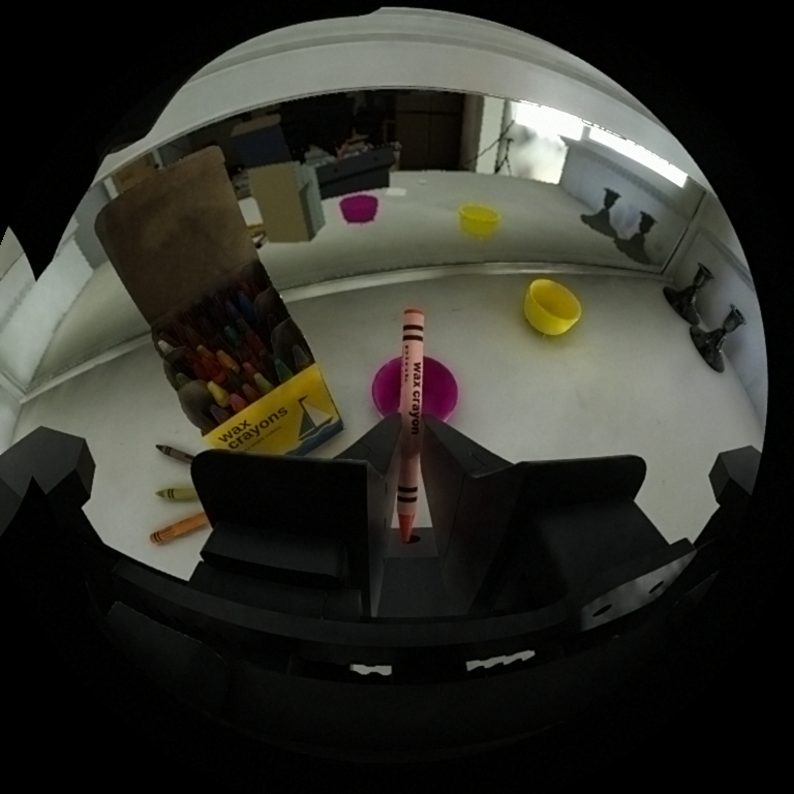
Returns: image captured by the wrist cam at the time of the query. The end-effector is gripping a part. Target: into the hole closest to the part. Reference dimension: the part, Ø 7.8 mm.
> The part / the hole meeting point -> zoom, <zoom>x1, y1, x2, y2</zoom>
<zoom>340, 470, 460, 590</zoom>
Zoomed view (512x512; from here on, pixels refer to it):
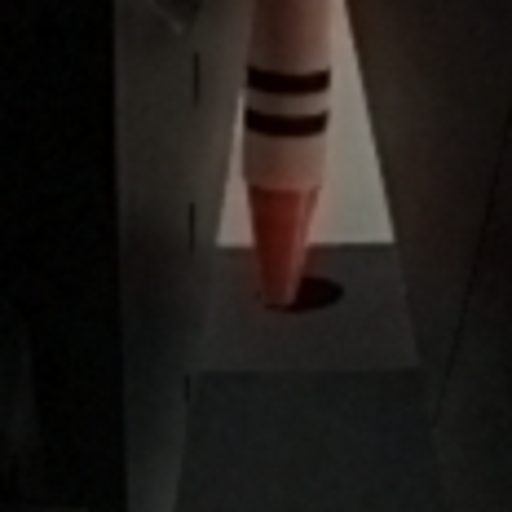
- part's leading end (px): [277, 301]
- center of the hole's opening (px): [300, 293]
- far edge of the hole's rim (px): [299, 276]
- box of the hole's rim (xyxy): [257, 276, 344, 312]
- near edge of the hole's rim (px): [302, 312]
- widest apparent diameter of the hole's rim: 87 px
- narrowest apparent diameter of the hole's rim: 36 px
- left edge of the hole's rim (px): [257, 295]
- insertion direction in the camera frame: [0.06, 1.00, -0.04]
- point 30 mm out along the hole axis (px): [286, 25]
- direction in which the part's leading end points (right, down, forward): [-0.04, 1.00, -0.03]
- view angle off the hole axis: 65°
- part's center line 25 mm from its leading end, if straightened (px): [263, 55]
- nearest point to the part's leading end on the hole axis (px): [298, 250]
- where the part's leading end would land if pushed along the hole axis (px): [280, 347]
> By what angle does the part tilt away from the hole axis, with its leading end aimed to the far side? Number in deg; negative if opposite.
+1
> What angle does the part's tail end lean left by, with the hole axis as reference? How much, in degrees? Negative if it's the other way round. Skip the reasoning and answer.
-5
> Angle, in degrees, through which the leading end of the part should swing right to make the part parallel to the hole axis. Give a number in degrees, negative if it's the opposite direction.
+5
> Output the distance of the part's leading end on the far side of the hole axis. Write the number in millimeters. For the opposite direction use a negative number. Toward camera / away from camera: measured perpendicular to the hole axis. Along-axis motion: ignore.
-12.5
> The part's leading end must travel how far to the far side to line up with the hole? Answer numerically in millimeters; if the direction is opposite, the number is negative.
+12.5
